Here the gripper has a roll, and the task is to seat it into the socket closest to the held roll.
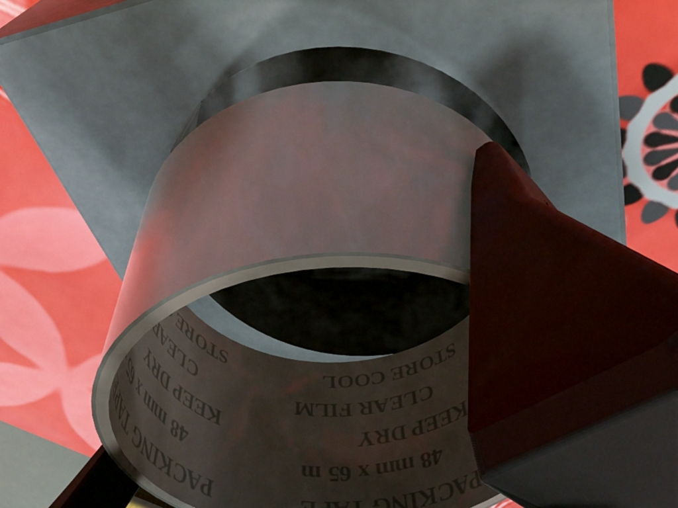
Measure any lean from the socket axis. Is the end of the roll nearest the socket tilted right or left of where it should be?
left
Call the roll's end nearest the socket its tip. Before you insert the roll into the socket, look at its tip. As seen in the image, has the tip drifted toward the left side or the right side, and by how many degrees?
The left side, 8 degrees
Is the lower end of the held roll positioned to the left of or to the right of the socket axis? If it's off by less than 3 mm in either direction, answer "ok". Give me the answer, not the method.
ok
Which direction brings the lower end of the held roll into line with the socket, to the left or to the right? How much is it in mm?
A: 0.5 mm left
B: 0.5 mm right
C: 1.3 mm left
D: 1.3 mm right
D
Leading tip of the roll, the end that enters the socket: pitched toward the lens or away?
Toward the lens
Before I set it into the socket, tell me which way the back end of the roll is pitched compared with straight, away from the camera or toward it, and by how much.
Away from the camera by 4°
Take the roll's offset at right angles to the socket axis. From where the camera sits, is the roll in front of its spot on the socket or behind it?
behind
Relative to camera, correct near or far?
Near
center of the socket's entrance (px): (345, 226)
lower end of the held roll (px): (336, 252)
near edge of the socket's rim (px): (376, 49)
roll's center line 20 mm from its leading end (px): (338, 320)
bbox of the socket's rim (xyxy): [164, 46, 535, 356]
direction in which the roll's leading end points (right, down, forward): [-0.03, -0.68, 0.74]
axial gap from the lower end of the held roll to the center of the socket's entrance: 8.8 mm
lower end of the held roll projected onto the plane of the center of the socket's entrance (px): (340, 228)
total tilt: 9°
